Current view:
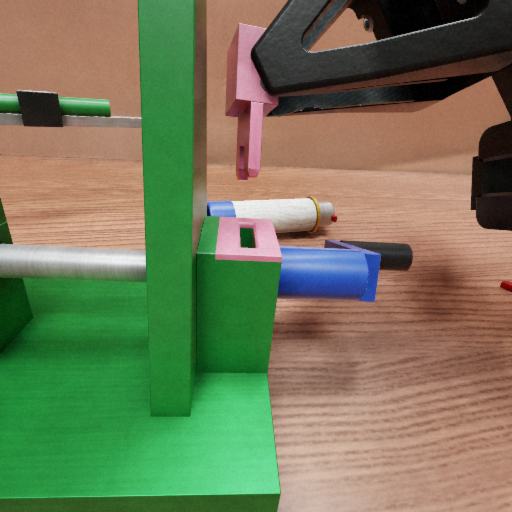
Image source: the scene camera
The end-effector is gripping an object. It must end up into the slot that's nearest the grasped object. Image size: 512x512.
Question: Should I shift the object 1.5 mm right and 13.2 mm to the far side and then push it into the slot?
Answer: Not yet. That move goes the wrong way. Swing the object's top 18 deg to the near side, pivoting on its leading end. Twist it 11 deg clockwise, as seen from its top. Move the object 1.5 mm right and 13.2 mm to the near side. Then push it straight in.
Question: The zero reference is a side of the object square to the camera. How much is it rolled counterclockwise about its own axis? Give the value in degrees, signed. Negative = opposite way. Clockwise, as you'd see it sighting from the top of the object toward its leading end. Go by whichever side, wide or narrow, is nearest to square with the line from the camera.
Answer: 13
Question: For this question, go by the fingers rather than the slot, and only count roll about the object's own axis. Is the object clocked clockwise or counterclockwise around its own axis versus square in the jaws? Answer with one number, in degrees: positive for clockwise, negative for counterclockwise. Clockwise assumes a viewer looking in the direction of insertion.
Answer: -9
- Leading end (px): (246, 179)
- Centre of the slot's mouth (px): (247, 234)
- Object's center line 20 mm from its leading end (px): (249, 120)
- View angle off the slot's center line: 67 deg
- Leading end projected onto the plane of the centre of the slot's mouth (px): (244, 220)
